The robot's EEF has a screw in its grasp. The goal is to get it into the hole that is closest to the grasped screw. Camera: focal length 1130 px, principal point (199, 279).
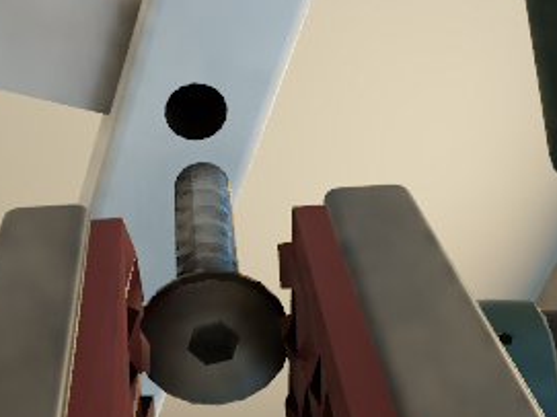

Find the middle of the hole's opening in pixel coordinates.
(195, 112)
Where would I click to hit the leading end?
(202, 185)
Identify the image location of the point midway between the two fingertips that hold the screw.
(213, 322)
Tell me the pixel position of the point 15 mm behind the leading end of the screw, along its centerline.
(207, 266)
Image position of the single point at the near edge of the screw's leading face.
(199, 159)
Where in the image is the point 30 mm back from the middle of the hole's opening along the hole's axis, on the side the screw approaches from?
(213, 278)
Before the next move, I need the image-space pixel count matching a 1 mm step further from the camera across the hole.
8.9
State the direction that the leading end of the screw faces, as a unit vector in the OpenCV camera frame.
[-0.03, -0.48, 0.88]
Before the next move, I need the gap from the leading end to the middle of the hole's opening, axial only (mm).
19.7
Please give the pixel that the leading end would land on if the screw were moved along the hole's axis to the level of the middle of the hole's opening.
(192, 87)
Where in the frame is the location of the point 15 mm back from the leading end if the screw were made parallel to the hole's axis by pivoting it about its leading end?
(212, 284)
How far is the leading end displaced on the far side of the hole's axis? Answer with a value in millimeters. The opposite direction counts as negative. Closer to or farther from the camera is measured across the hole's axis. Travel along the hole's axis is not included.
-2.7
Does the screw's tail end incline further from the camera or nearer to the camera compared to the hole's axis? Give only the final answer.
Nearer
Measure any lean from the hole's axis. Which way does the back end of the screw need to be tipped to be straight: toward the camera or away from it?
The back end needs to be tipped away from the camera.
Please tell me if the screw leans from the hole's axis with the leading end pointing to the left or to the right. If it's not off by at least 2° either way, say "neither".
neither
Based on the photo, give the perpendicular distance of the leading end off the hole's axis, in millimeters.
2.7
